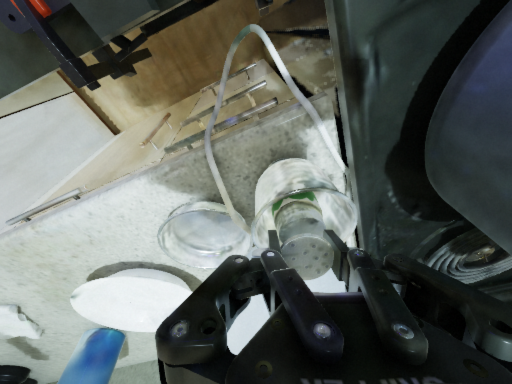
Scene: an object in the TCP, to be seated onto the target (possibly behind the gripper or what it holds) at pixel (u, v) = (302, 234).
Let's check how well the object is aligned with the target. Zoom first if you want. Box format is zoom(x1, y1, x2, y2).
zoom(210, 170, 350, 310)
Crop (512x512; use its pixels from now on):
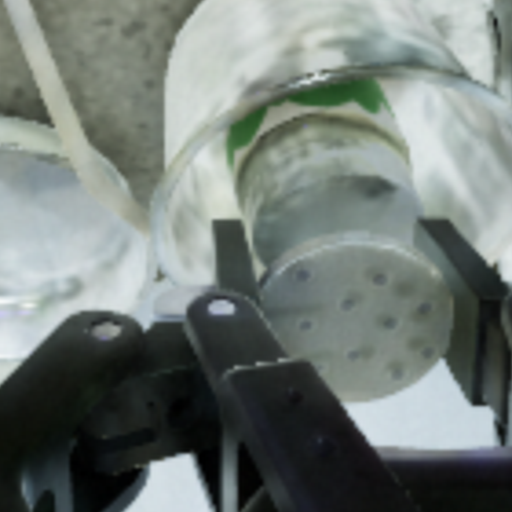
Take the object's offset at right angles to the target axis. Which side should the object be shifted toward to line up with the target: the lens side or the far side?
the far side
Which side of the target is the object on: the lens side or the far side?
the lens side
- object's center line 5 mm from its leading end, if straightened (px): (353, 335)
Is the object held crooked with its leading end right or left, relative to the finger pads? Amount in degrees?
Can't tell exactly from this view: probably between 27 deg left and 7 deg right. A closer look or another angle would help.
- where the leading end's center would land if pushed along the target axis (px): (315, 204)
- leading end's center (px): (346, 312)
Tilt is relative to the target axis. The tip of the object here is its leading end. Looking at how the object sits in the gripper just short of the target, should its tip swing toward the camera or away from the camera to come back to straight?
Its tip should swing 16° toward the camera.
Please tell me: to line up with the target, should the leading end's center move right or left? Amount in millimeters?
3 mm right
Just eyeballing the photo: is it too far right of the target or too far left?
It's too far left.
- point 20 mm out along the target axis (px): (361, 308)
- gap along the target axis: 28 mm
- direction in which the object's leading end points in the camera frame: [0.03, -0.39, 0.92]
